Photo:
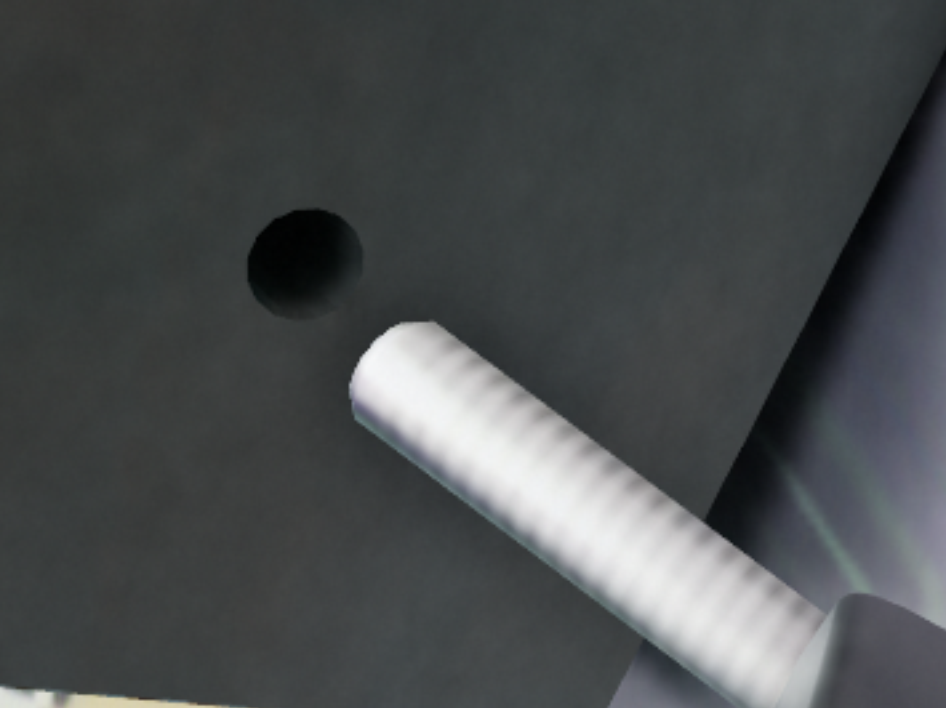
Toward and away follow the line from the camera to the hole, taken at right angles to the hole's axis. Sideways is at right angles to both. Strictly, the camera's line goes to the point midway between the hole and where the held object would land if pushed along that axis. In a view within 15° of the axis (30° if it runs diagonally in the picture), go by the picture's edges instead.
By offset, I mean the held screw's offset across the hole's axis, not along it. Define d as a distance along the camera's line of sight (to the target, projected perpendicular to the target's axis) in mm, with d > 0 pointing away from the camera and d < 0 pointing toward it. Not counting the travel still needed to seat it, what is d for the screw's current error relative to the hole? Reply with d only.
-3.9
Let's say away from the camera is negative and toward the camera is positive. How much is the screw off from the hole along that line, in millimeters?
+3.9 mm
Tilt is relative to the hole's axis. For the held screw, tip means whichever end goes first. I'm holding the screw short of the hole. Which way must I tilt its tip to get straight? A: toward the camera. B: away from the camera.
B
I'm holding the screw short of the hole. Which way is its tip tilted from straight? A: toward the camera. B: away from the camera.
A
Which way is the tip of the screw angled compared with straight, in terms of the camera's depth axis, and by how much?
Toward the camera, 32°
